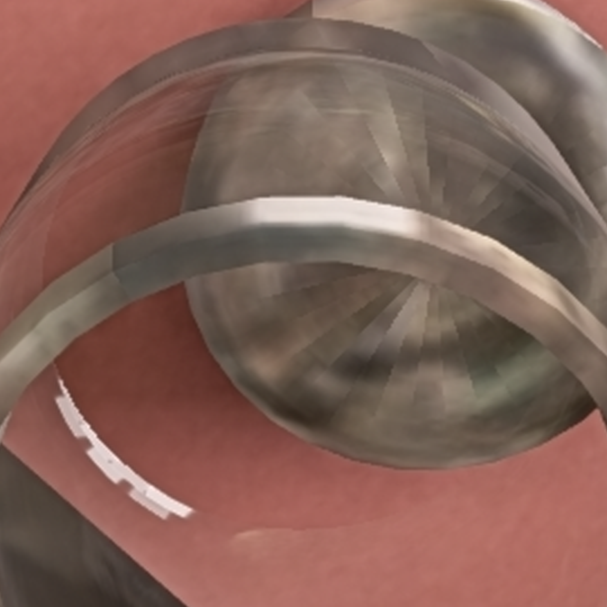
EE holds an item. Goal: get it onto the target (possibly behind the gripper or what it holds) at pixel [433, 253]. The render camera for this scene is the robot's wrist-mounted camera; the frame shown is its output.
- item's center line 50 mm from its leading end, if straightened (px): [301, 490]
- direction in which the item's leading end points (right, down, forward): [0.02, -0.28, 0.96]
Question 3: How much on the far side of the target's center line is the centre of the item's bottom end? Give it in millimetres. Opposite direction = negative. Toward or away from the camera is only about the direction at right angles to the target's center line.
+1.5
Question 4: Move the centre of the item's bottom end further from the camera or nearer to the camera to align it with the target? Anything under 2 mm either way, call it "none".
none
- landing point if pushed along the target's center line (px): [301, 280]
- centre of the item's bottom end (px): [301, 299]
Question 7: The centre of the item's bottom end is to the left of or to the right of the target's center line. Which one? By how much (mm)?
left, 18.0 mm
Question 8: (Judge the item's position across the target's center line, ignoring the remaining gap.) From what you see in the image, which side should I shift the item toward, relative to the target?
The right
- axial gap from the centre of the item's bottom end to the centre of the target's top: 7.1 mm
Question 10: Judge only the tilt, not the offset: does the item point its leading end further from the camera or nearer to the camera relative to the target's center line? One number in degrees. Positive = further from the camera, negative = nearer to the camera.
-1
